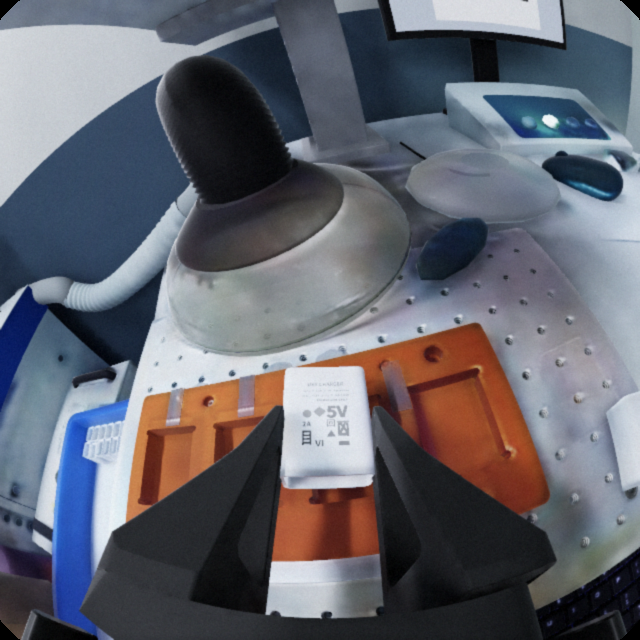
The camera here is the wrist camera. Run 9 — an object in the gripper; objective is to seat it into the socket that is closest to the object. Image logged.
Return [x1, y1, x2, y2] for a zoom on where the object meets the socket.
[240, 330, 500, 590]
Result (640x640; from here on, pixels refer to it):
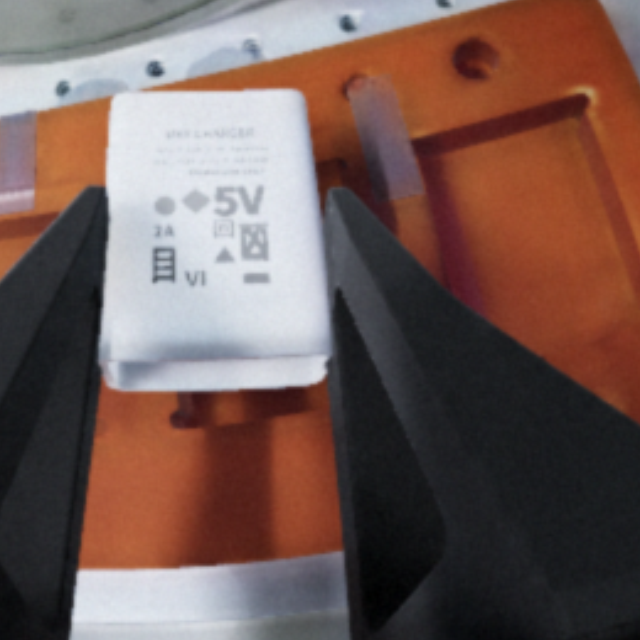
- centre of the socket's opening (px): [262, 290]
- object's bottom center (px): [210, 264]
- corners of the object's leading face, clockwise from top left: [121, 154], [291, 151], [313, 384], [114, 390]
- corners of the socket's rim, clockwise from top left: [151, 194], [343, 154], [393, 396], [170, 432]
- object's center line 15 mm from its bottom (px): [212, 232]
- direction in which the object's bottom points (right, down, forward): [0.00, 0.68, 0.74]
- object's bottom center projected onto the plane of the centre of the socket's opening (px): [218, 274]
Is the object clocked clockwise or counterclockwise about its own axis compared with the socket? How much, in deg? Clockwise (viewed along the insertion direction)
3.9° clockwise
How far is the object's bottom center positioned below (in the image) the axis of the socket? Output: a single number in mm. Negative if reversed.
-3.9
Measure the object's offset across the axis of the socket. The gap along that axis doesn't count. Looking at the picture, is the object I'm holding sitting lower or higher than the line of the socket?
higher
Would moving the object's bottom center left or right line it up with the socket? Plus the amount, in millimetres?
8.1 mm right
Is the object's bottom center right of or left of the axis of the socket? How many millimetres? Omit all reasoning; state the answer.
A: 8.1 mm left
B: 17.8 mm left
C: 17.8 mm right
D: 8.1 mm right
A
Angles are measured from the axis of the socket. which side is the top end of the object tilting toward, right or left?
right
